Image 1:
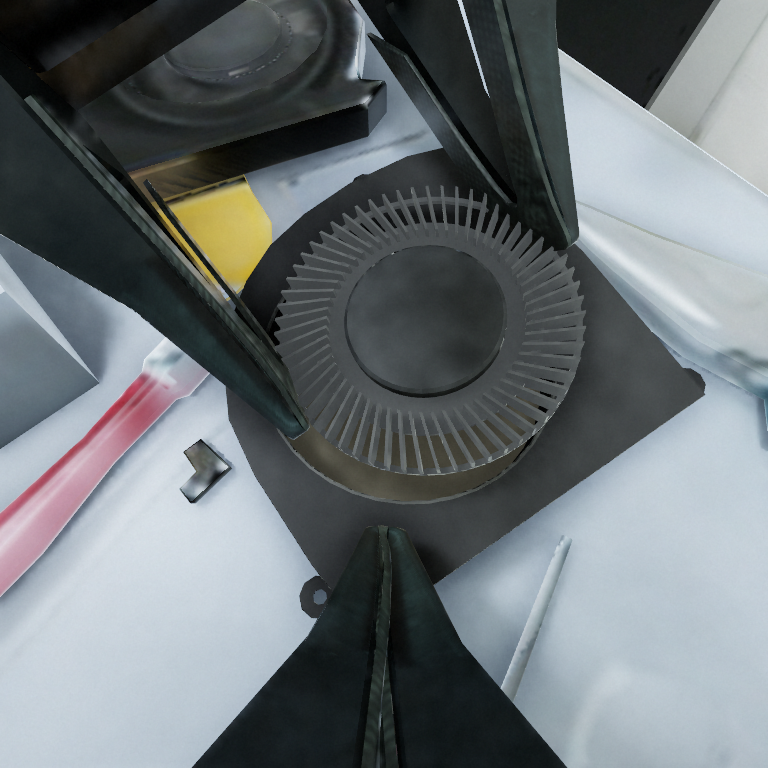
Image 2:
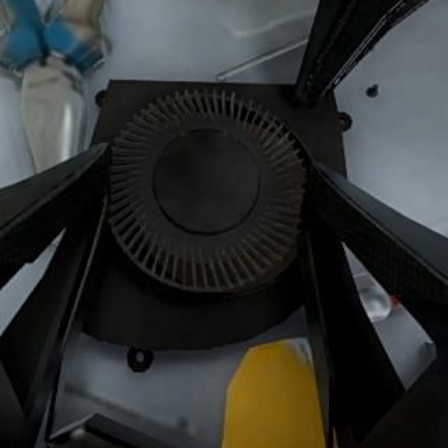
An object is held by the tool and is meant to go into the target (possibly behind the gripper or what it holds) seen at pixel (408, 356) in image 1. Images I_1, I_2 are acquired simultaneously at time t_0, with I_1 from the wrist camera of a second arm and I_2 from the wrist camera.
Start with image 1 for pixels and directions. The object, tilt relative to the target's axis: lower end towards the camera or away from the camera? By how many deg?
Away, 5 degrees
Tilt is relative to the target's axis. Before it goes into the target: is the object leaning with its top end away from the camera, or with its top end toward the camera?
toward
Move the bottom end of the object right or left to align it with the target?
Left
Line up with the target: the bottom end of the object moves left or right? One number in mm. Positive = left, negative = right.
3
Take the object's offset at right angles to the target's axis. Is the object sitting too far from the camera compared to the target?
Yes
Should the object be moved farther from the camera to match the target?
No
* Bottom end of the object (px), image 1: [425, 326]
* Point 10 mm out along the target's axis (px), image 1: [410, 333]
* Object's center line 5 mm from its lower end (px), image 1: [423, 315]
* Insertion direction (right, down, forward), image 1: [0.00, 0.39, 0.92]
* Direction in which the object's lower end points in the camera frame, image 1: [0.15, 0.32, 0.94]
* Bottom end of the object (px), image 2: [205, 182]
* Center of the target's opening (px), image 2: [221, 189]
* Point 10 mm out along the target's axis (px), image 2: [219, 180]
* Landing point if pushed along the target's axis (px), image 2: [208, 190]
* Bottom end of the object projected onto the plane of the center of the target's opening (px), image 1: [423, 344]
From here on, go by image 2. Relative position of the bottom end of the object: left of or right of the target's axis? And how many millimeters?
Left, 4 mm
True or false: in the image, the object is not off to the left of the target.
False
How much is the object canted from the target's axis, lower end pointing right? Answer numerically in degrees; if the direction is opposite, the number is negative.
-8
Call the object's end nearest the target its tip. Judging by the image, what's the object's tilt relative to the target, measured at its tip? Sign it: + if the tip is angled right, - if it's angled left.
-8°
